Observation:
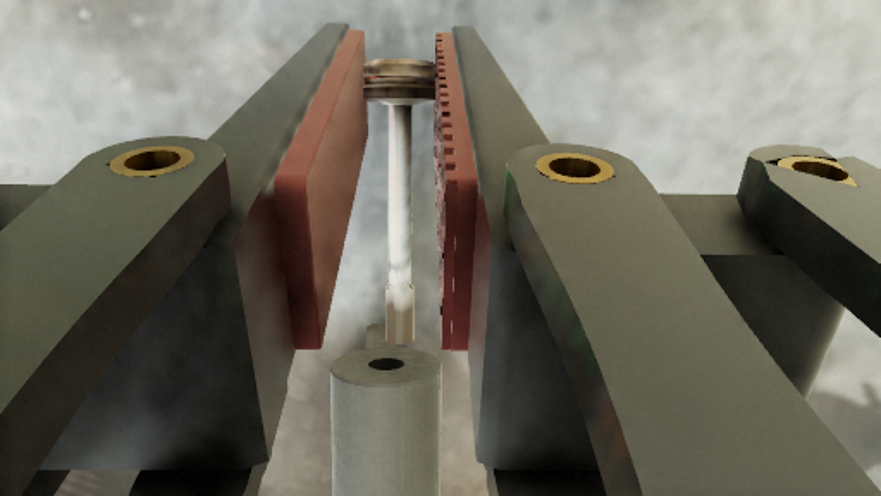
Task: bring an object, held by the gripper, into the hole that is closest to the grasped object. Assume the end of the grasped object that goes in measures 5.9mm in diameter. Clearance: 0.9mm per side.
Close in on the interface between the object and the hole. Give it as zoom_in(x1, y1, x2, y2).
zoom_in(260, 200, 490, 430)
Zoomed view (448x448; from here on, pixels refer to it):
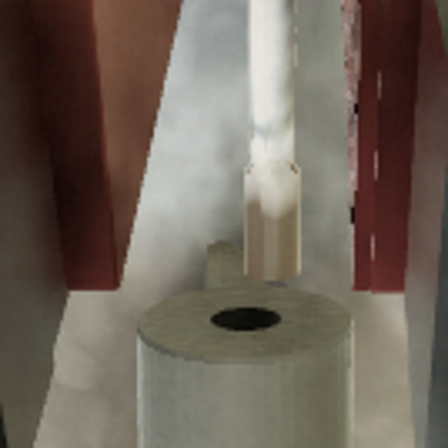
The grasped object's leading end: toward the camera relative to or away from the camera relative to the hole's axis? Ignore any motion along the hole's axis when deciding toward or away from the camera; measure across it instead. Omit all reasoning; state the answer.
toward
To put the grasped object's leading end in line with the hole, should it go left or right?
left
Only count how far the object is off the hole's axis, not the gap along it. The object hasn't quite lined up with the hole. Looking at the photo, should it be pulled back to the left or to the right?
It should be pulled back to the left.
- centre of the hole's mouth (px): (246, 318)
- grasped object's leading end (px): (272, 272)
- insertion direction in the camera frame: [-0.01, 0.99, 0.16]
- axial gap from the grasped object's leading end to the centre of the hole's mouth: 5.9 mm
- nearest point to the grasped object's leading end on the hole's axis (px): (246, 266)
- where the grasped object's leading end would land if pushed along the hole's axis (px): (272, 325)
